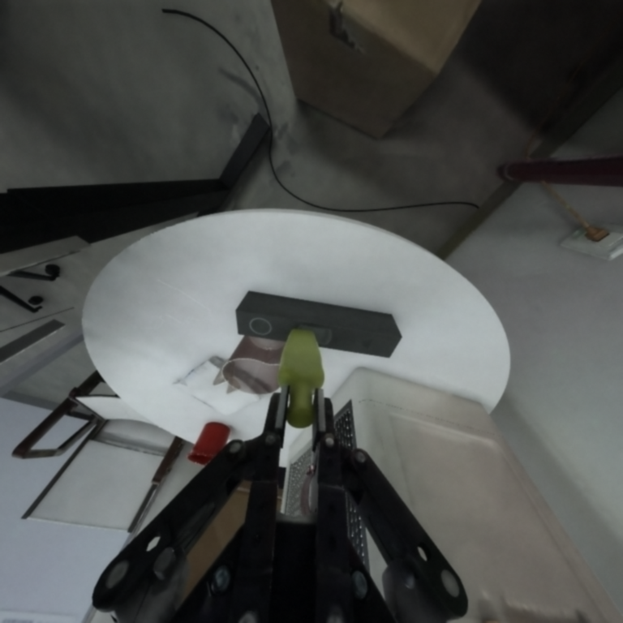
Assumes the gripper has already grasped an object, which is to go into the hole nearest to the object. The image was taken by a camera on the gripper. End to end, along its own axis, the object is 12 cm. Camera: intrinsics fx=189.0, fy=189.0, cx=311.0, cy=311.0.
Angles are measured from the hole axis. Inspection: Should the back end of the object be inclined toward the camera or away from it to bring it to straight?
The back end should be inclined 15.5° away from the camera.
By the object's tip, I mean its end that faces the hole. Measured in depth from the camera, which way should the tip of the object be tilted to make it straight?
Toward the camera
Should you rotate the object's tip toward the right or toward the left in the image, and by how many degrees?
Toward the right, 4.8°
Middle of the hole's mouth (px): (313, 335)
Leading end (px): (301, 337)
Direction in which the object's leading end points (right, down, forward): [-0.04, -0.36, 0.93]
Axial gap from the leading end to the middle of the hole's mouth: 6 mm
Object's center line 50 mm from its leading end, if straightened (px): (296, 369)
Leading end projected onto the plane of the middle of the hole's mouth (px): (302, 334)
